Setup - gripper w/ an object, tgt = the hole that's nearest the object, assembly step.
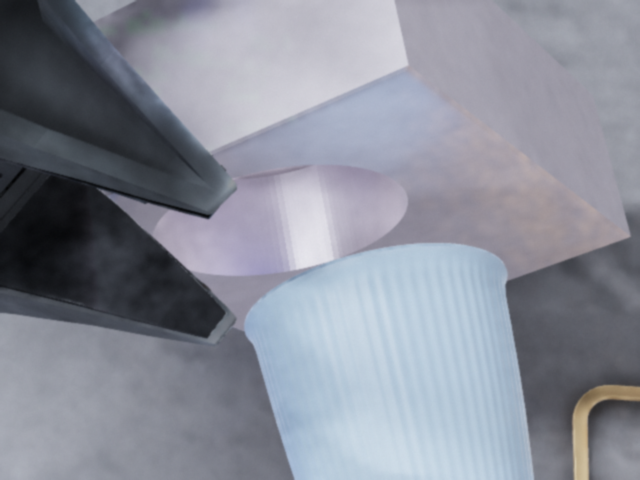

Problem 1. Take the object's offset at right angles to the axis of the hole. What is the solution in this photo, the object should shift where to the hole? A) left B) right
A
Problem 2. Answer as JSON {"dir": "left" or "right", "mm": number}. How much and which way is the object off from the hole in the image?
{"dir": "right", "mm": 25.6}
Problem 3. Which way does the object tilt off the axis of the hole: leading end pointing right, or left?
left
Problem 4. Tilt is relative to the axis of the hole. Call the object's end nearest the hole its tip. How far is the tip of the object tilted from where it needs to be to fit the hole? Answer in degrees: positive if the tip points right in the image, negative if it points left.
-2°
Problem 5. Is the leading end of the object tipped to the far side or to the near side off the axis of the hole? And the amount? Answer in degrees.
far side, 1°
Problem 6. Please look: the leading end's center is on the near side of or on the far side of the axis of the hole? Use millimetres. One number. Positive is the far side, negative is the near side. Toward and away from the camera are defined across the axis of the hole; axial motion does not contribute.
-9.8
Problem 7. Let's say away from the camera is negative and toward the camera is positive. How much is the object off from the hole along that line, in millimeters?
+9.8 mm
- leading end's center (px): [375, 301]
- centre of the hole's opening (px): [280, 224]
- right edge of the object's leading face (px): [506, 272]
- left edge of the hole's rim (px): [154, 247]
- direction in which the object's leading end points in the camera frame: [-0.20, -0.89, 0.40]
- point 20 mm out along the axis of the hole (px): [290, 279]
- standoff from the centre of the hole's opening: 36.4 mm
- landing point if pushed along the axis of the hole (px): [355, 198]
